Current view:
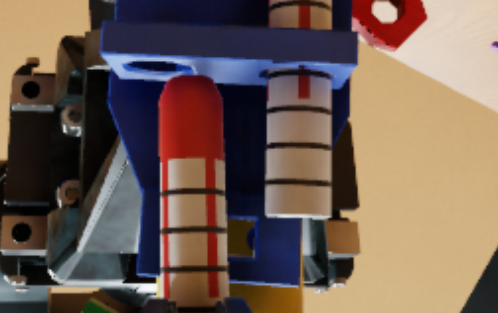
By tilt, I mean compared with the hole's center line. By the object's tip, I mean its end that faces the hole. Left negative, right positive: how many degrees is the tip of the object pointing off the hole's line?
-4°
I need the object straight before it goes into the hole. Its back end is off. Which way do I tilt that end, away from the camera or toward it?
Away from the camera.
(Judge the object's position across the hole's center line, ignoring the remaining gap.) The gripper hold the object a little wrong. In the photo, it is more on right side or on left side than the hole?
Right side
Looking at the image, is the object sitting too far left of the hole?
No
